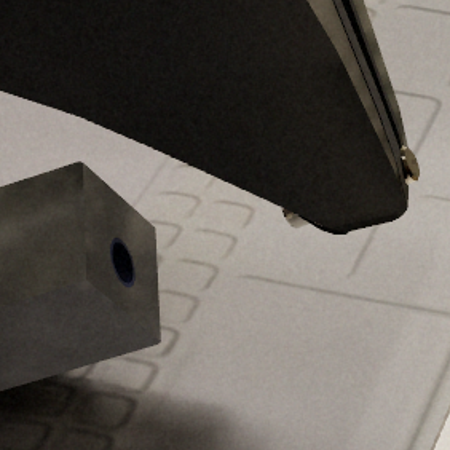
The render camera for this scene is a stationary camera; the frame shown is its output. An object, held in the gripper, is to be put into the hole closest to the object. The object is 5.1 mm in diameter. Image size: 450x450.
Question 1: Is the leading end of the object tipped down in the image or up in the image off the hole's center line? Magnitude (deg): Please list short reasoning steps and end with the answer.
Leading end at (288, 212)
10 mm back along its center line: (351, 187)
If it were straight, that would be at (354, 192)
The difference has a component of 5.6 px up in the image
At about 7.28 px/mm, that's 5.6 / 7.28 = 0.8 mm
Its back end leans asin(0.8 / 10) = 5° that way, so its leading end points down in the image
So: Down, 5 degrees
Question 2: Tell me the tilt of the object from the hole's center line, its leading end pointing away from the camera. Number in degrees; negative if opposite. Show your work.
Leading end at (288, 212)
10 mm back along its center line: (351, 187)
If it were straight, that would be at (354, 192)
The difference has a component of 0.9 px towards the camera
At about 2.24 px/mm, that's 0.9 / 2.24 = 0.4 mm
Its back end leans asin(0.4 / 10) = 2° that way, so its leading end points away from the camera
So: 2
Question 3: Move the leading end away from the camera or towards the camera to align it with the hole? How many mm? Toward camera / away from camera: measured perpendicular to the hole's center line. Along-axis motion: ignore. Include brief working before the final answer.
Leading end at (288, 212), hole at (122, 262)
Gap along the axis ≈ 26.2 mm
Pushed straight in, it lands at (122, 263)
Its miss has a component of 0.8 px towards the camera
Scale that way ≈ 2.88 px/mm
Offset = 0.8 / 2.88 = 0.3 mm
So: Away, 0.3 mm
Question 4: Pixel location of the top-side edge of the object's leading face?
(282, 195)
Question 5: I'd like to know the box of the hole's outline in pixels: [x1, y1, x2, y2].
[112, 242, 133, 283]
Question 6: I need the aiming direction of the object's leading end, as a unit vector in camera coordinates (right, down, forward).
[-0.88, 0.36, 0.32]
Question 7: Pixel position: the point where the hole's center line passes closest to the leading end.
(289, 211)
